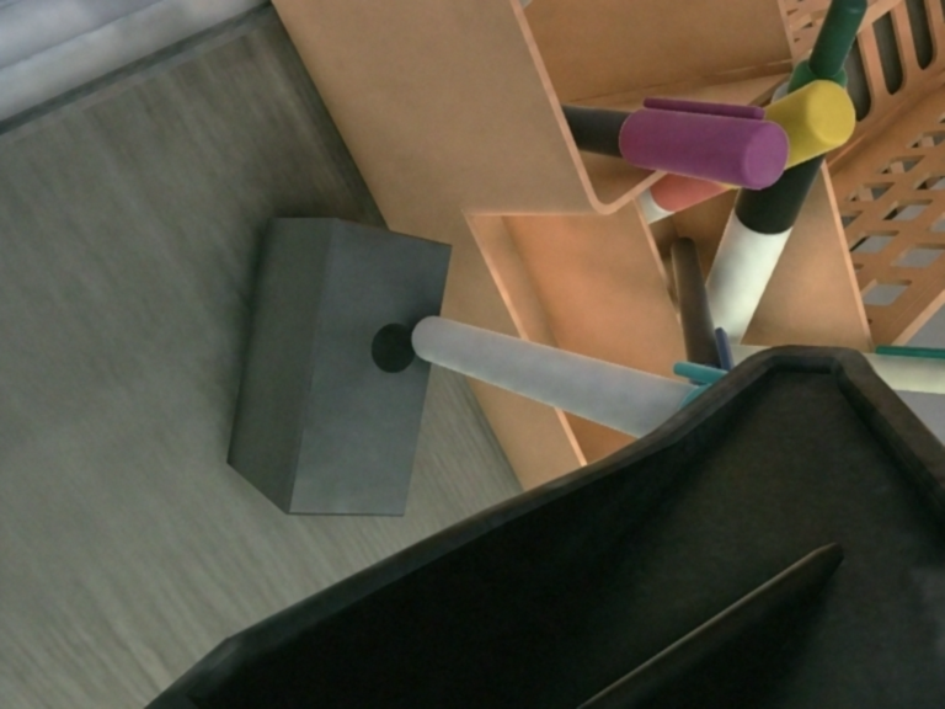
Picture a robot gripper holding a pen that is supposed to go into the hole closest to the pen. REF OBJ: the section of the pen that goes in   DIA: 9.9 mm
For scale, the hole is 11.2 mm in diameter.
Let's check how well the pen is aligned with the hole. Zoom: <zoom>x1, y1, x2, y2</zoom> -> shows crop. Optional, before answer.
<zoom>360, 220, 570, 430</zoom>
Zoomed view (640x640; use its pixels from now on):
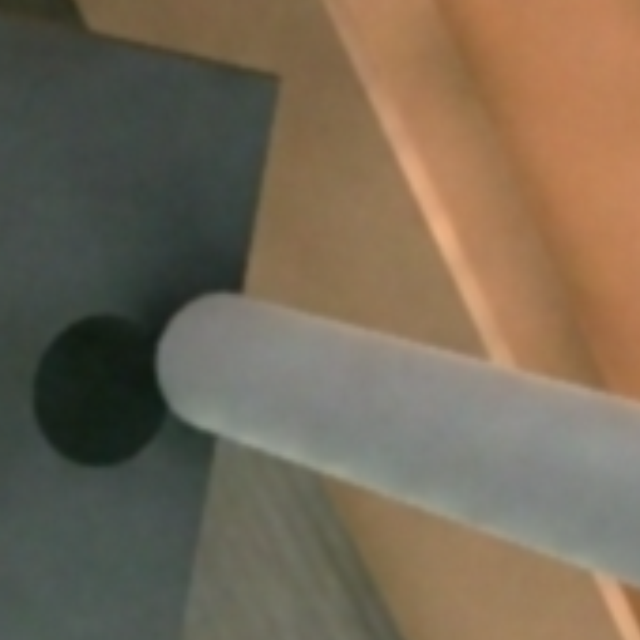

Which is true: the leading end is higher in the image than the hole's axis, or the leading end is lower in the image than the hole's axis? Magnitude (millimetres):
higher, 4 mm

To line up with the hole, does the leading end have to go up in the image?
no

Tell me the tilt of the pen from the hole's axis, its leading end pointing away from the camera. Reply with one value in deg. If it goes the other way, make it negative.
+0.4

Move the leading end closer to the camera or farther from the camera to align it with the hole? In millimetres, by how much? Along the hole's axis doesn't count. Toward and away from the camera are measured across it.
closer, 7 mm

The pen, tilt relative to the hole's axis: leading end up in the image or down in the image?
up

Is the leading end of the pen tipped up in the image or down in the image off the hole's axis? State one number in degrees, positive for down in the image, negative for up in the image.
-1.8

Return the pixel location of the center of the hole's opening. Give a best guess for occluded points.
(103, 391)

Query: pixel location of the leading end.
(210, 358)

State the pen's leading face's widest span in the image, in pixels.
136 px

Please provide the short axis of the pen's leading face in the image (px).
117 px

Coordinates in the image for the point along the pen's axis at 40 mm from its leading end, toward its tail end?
(530, 459)

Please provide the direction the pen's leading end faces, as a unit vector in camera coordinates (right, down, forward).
[-0.52, -0.17, 0.84]

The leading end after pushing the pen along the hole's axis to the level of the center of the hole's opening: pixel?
(195, 354)

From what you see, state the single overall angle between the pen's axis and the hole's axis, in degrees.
1.9°
